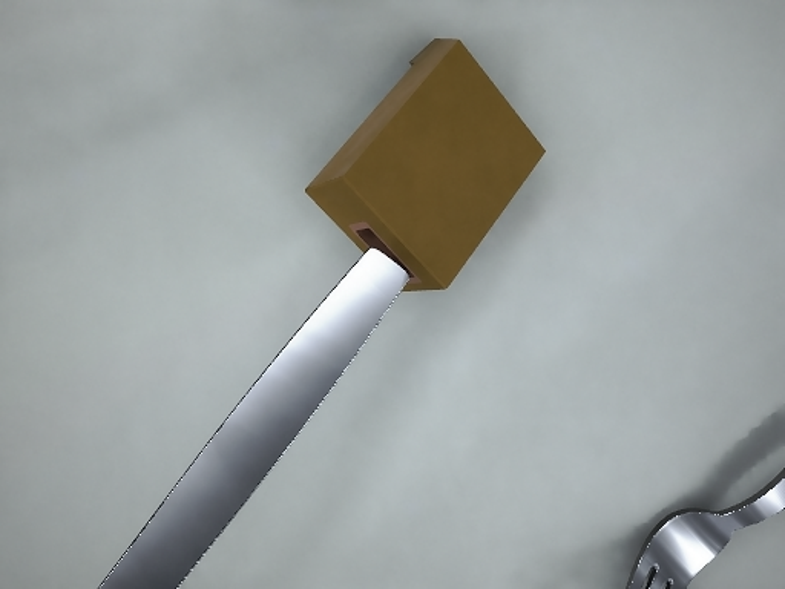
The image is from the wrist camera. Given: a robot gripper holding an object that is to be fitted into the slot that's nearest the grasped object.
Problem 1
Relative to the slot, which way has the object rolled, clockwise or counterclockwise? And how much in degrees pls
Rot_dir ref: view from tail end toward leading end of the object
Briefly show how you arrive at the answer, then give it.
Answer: Across its leading end, its midline runs from x=369, y=247 to x=410, y=278
Matched to the slot, that would run from x=373, y=245 to x=406, y=279
So it's rolled about 23° counterclockwise
Answer: 23° counterclockwise
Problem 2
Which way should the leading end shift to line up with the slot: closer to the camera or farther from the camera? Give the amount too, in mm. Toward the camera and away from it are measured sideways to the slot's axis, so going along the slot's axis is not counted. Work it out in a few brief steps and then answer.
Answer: Leading end at x=389, y=262, slot at x=384, y=254
Gap along the axis ≈ 5.2 mm
Pushed straight in, it lands at x=404, y=243
Its miss has a component of 20.1 px closer to the camera
Scale that way ≈ 1.96 px/mm
Offset = 20.1 / 1.96 = 10.3 mm
Answer: 10.3 mm farther
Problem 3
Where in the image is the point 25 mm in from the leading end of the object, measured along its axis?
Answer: x=314, y=360
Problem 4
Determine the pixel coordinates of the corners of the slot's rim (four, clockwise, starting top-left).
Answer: x=354, y=230, x=369, y=227, x=415, y=277, x=399, y=278
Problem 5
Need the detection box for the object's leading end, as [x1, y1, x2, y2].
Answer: [367, 244, 412, 280]
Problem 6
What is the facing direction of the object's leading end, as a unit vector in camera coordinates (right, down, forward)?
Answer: [0.56, -0.74, 0.37]
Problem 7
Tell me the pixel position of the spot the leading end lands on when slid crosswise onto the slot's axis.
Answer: x=370, y=271
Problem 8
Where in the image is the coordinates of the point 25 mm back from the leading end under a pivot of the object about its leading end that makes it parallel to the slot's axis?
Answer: x=314, y=360
